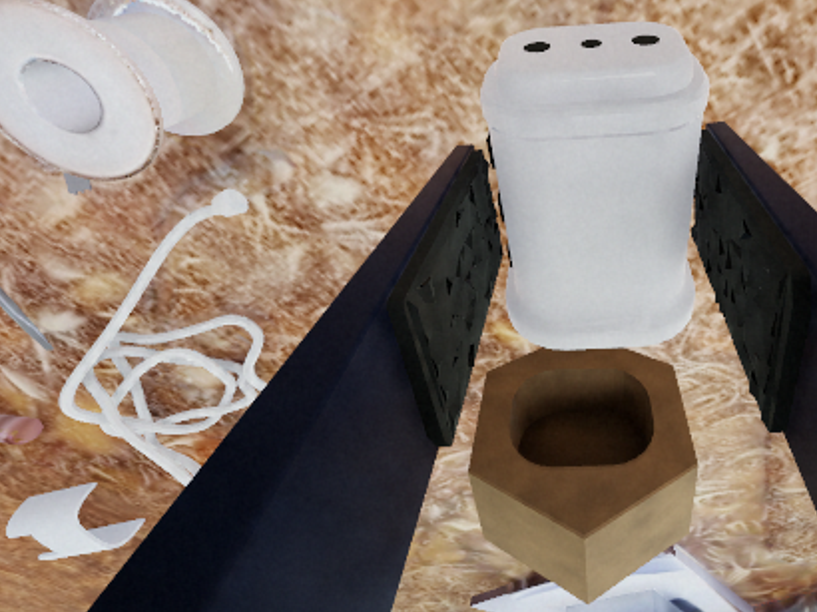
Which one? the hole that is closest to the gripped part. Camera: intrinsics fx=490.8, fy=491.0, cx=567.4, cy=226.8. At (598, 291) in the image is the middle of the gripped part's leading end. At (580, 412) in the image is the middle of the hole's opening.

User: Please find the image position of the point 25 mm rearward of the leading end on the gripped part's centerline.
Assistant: (596, 209)
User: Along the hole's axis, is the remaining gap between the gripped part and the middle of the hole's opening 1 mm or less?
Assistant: No
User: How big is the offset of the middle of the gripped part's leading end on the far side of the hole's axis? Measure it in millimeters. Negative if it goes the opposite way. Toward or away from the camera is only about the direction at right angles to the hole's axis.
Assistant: -13.9
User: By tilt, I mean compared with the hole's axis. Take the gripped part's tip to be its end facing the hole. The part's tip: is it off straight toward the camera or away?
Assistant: Away, by 9°.
